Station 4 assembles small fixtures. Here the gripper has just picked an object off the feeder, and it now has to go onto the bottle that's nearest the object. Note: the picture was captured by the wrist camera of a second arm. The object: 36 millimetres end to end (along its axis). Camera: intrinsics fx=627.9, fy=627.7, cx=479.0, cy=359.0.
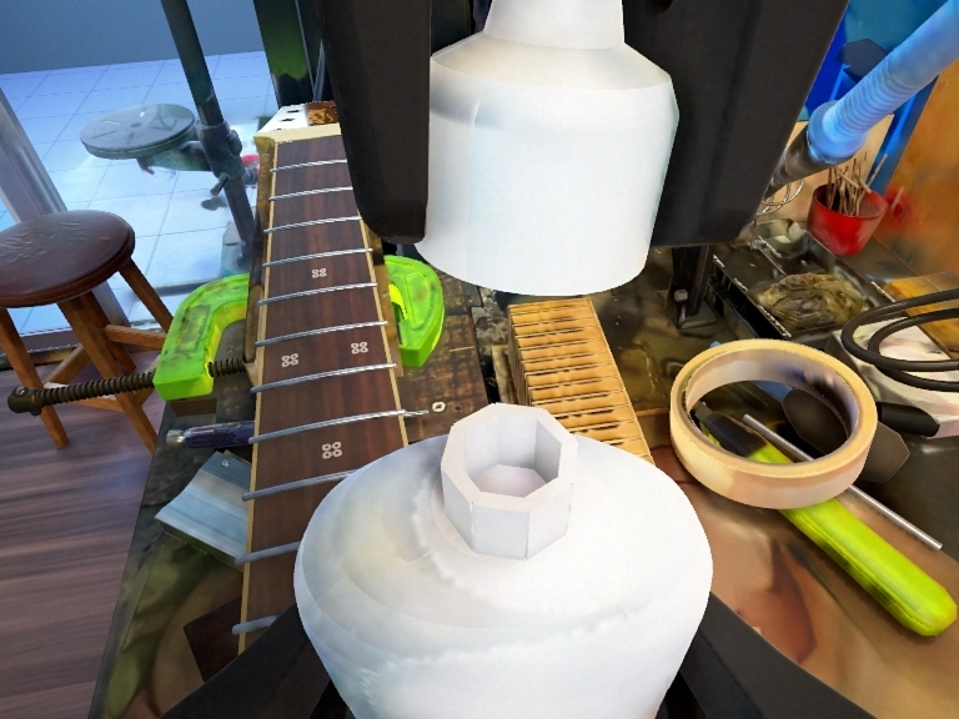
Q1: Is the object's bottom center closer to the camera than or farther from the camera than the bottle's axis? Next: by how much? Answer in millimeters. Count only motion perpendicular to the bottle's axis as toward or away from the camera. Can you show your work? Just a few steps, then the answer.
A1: Bottom at (529, 240), bottle at (509, 453)
Gap along the axis ≈ 19.6 mm
Pushed straight on, it lands at (524, 421)
Its miss has a component of 32.6 px farther from the camera
Scale that way ≈ 8.64 px/mm
Offset = 32.6 / 8.64 = 3.8 mm
Answer: farther, 3.8 mm
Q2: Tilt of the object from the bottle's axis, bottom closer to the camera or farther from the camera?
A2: closer
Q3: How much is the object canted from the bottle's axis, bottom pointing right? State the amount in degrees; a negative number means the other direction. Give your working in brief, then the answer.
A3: Bottom at (529, 240)
10 mm back along its center line: (547, 90)
If it were straight, that would be at (533, 98)
The difference has a component of 14.2 px right
At about 16.45 px/mm, that's 14.2 / 16.45 = 0.9 mm
Its top leans asin(0.9 / 10) = 5° that way, so its bottom points left
Answer: -5
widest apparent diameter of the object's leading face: 234 px
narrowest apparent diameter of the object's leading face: 93 px
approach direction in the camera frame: [0.03, 0.72, 0.69]
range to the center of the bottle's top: 5.6 cm
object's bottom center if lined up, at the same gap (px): (510, 272)
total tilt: 11 degrees
